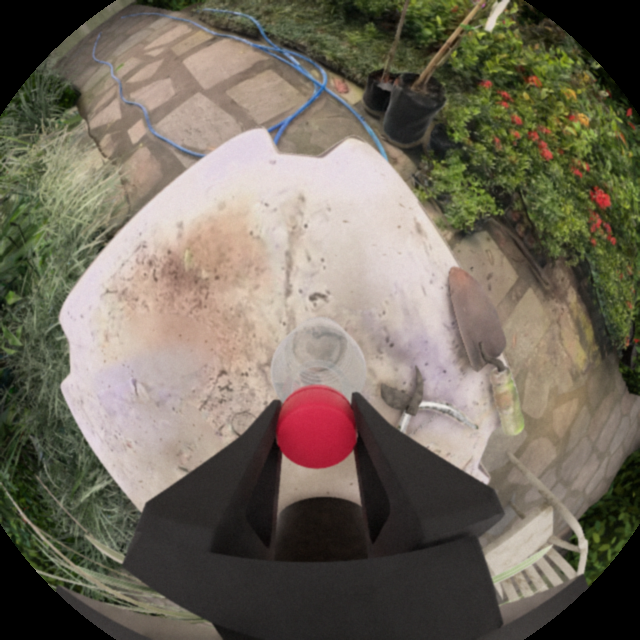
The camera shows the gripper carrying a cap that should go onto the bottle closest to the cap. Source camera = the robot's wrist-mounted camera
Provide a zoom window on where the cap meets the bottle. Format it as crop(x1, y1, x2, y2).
crop(270, 340, 400, 470)
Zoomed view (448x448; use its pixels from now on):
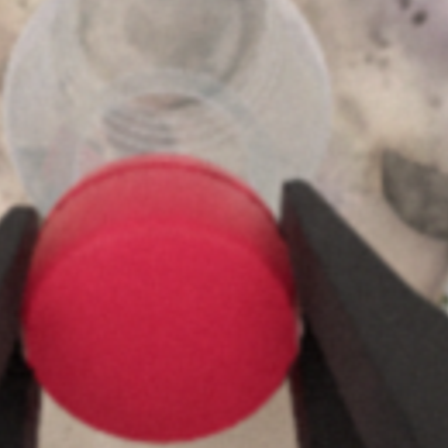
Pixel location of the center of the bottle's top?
(162, 220)
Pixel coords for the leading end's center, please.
(161, 267)
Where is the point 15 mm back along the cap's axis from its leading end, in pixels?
(160, 330)
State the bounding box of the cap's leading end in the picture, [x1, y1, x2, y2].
[35, 152, 286, 367]
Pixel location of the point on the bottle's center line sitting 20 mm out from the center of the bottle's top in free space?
(159, 286)
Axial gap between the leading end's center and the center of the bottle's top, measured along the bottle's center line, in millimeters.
3 mm
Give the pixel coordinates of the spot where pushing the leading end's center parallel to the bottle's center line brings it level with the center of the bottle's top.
(161, 257)
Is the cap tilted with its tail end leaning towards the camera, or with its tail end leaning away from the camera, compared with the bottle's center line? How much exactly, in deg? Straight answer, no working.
away, 5°
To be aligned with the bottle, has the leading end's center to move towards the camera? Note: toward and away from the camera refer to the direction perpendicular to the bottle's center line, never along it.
yes
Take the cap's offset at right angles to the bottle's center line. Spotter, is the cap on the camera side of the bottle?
No
